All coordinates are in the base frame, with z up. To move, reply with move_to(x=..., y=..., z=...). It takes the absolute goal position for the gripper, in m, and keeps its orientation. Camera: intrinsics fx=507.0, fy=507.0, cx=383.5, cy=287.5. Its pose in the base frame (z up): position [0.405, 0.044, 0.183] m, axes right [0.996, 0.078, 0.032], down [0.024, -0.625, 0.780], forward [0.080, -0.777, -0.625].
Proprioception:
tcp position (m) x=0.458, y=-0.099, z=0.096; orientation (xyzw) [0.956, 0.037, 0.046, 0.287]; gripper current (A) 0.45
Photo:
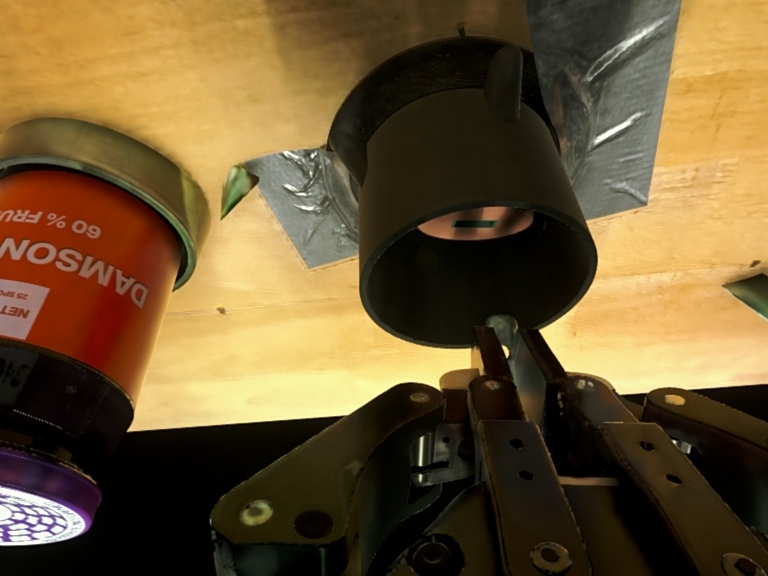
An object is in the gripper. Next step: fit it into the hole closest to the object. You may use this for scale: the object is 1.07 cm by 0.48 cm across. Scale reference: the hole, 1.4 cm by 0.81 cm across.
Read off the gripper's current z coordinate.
0.096
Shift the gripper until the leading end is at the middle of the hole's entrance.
move_to(x=0.451, y=-0.088, z=0.063)
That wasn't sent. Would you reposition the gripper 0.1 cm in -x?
move_to(x=0.457, y=-0.099, z=0.096)
